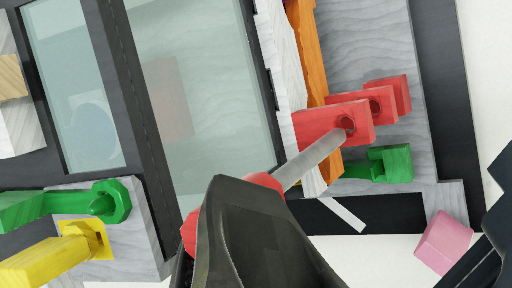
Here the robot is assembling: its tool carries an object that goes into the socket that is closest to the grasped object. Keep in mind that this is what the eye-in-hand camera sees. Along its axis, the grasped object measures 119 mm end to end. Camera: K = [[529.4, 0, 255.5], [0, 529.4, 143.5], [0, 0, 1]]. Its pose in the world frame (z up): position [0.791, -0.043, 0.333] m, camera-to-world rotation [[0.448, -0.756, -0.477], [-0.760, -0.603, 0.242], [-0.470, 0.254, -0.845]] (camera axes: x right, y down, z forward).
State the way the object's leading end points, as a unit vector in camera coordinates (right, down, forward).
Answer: [0.46, -0.27, 0.85]

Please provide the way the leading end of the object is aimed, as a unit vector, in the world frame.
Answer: [0.00, 0.02, -1.00]

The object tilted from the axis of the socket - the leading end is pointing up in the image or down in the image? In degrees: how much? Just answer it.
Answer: up, 0.7°

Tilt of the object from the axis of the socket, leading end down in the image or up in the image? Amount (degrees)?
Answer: up, 0.7°

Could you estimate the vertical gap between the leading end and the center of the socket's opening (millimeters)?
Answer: 3 mm

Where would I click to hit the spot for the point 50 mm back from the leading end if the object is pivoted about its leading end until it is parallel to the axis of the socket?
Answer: (299, 163)

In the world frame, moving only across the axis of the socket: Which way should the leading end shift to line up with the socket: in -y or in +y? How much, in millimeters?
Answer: +y, 1 mm

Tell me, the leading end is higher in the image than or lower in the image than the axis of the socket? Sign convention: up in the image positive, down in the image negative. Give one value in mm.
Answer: -2

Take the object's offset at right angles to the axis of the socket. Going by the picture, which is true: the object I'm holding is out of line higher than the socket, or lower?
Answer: lower

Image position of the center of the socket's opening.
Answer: (344, 126)

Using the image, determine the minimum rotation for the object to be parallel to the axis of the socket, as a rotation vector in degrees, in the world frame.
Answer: [-1, 0, 0]

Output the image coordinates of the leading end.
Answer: (342, 132)

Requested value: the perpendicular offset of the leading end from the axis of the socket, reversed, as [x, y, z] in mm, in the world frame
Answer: [2.1, 1.3, 0.0]
